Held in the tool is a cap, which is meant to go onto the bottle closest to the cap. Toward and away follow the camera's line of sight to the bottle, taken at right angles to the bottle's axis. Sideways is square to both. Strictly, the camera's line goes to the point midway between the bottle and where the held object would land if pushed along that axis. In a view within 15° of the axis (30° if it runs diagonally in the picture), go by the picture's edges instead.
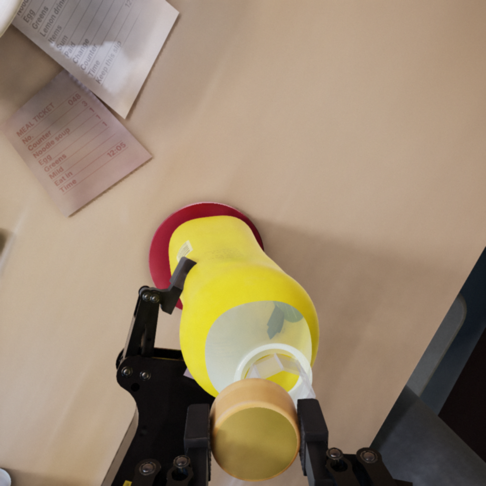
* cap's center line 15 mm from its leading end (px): [255, 441]
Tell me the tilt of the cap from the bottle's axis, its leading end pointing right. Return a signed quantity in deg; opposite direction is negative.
7.8
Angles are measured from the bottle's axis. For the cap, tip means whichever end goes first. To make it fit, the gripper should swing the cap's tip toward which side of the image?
Left
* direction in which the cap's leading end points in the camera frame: [-0.04, -0.24, 0.97]
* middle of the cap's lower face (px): [253, 416]
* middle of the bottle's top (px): [282, 399]
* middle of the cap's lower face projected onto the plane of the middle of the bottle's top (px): [251, 411]
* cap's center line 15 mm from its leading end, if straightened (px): [261, 440]
